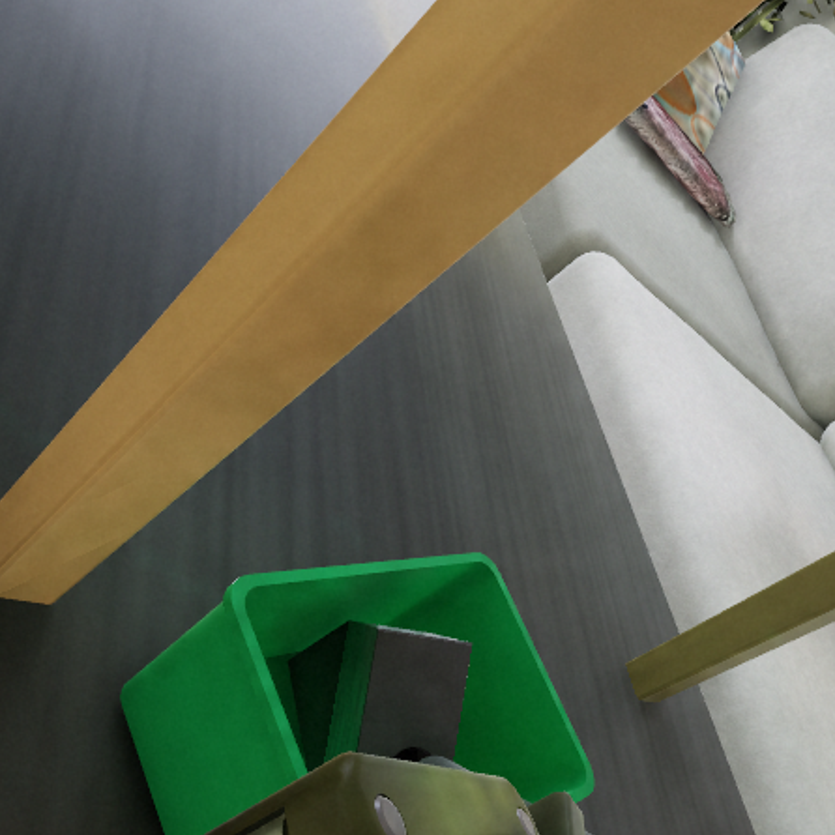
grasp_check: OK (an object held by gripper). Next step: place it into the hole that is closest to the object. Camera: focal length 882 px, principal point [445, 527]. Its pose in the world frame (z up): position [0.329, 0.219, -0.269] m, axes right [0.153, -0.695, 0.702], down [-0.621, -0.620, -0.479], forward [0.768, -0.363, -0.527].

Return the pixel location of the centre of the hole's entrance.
[412, 773]

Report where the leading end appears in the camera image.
[431, 781]

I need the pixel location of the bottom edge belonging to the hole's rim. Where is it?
[412, 800]

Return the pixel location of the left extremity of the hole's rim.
[387, 775]

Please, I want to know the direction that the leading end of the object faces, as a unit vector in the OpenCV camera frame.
[-0.32, 0.08, 0.94]

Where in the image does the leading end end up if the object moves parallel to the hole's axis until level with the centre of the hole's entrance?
[408, 763]

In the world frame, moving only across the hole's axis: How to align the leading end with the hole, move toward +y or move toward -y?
-y

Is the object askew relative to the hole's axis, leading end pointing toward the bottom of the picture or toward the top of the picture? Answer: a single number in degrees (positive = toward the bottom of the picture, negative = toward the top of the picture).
2

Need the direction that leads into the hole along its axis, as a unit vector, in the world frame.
[0.66, -0.16, -0.73]

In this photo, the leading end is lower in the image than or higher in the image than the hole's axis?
higher

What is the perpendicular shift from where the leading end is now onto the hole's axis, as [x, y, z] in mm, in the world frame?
[-1.7, -3.2, -0.8]
